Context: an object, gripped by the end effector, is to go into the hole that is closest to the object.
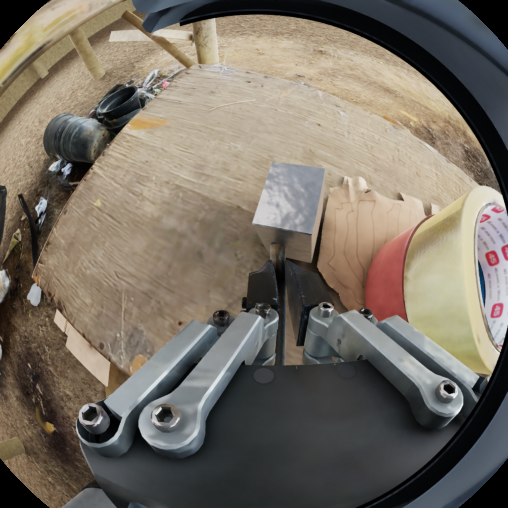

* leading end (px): (277, 244)
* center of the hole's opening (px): (277, 245)
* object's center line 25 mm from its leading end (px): (277, 285)
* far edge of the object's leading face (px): (277, 246)
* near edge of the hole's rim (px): (278, 243)
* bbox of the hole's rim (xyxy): [270, 242, 285, 248]
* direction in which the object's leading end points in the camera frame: [0.02, -0.97, 0.26]
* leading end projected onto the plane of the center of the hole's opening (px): (278, 242)
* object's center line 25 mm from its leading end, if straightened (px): (266, 283)
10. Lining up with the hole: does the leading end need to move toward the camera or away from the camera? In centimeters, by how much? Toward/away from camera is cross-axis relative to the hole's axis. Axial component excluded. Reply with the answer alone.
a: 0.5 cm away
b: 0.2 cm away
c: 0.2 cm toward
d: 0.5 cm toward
a
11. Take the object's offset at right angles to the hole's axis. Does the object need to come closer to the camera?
No.
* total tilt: 15°
